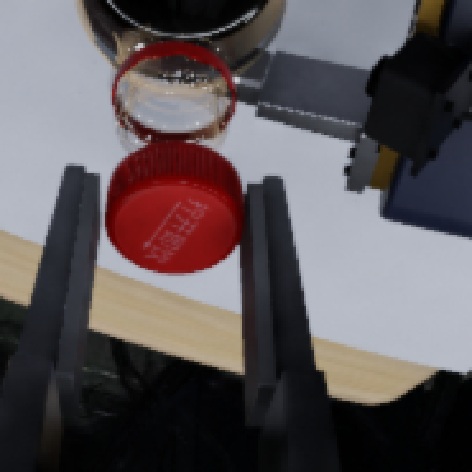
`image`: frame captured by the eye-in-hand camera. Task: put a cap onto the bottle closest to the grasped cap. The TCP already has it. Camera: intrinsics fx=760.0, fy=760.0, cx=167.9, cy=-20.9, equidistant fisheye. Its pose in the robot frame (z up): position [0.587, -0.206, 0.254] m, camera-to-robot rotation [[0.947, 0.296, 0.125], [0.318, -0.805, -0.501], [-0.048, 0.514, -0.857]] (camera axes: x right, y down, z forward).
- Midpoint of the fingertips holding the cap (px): (172, 204)
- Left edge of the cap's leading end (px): (108, 188)

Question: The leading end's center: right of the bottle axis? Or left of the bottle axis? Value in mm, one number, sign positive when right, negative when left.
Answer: 2

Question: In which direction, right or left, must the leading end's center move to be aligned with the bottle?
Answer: Left

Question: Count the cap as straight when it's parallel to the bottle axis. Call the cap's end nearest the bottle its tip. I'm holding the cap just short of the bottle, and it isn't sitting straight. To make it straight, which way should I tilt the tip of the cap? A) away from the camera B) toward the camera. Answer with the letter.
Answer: B

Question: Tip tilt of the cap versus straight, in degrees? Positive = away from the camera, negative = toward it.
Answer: +6.4°
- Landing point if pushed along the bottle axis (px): (177, 152)

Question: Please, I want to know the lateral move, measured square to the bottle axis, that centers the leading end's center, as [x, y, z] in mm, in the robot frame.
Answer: [-3.3, 5.0, 0.0]

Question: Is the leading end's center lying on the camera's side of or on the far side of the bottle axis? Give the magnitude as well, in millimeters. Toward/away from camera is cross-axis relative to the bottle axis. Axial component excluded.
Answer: Far side, 6 mm

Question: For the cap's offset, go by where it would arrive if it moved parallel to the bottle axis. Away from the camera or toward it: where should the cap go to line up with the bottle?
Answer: Toward it
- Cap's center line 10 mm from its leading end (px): (174, 223)
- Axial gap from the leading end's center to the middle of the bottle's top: 13 mm
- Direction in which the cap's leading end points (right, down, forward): [0.03, -0.42, 0.91]

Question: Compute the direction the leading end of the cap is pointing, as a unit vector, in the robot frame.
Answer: [0.02, -0.11, -0.99]
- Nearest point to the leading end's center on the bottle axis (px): (168, 174)

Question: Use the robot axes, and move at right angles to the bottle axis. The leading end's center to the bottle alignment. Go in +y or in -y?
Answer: +y

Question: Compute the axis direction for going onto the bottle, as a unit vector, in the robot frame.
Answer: [0.00, 0.00, -1.00]

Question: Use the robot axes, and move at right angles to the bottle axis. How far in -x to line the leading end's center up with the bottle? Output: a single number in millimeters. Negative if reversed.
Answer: 3
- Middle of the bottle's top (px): (171, 134)
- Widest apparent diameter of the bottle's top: 109 px
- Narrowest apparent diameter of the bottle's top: 79 px
